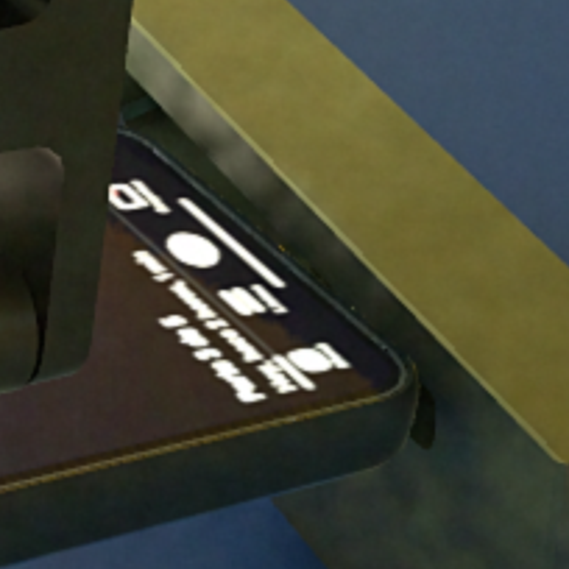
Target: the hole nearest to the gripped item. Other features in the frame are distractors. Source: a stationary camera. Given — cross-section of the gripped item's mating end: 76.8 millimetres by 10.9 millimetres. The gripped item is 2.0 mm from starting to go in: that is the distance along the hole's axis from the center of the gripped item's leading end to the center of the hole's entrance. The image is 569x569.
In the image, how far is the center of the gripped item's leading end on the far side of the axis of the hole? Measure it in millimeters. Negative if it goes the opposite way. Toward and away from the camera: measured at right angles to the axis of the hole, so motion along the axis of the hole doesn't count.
-3.9

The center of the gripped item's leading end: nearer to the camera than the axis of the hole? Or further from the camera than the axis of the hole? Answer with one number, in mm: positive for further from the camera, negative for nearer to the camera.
-3.9

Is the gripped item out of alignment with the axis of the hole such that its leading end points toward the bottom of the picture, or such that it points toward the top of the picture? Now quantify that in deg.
12.2° down

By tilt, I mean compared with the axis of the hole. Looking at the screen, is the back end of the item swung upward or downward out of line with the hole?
upward

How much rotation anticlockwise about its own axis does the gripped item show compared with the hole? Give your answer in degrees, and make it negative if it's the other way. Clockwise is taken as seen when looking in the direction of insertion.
8.3

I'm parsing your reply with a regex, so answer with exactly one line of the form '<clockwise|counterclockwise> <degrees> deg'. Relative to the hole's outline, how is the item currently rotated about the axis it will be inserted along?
counterclockwise 8.3 deg

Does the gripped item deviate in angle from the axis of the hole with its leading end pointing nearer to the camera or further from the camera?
Further

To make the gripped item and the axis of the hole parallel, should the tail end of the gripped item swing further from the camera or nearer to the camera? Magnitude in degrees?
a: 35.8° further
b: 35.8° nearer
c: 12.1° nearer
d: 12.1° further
d
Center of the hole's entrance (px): (263,246)
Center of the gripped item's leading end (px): (272,271)
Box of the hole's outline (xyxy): [115, 58, 437, 461]
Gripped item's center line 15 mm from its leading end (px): (176,289)
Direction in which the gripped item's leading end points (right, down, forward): [0.78, -0.09, 0.62]
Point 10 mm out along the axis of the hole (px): (200,276)
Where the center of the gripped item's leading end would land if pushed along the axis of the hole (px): (285,265)
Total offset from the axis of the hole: 5.2 mm
